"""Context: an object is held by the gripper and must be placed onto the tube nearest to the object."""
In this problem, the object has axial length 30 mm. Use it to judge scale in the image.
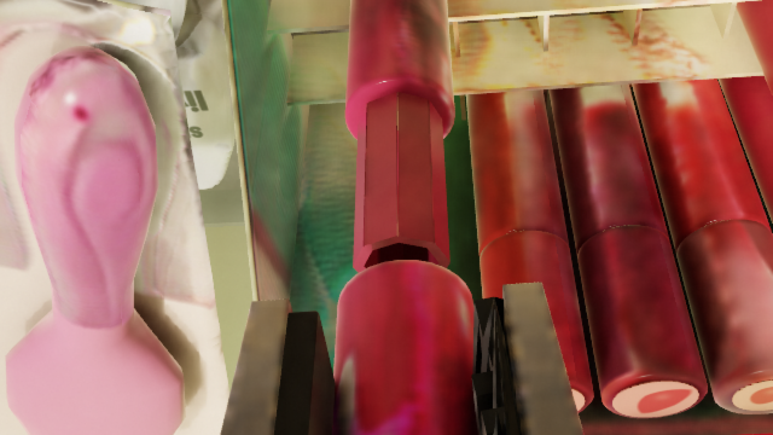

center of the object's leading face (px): x=405, y=306
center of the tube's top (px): x=401, y=264
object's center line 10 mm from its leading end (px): x=407, y=369
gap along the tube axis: 7.7 mm
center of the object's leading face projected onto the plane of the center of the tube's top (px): x=404, y=255
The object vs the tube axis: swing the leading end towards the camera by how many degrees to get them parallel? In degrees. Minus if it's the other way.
12
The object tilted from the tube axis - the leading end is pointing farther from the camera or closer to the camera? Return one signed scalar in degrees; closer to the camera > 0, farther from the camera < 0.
-12
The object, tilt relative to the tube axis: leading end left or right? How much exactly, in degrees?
1 deg left
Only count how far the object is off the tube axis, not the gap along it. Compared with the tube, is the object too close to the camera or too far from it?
Too close
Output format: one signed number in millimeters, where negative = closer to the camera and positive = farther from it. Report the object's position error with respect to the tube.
-2.1
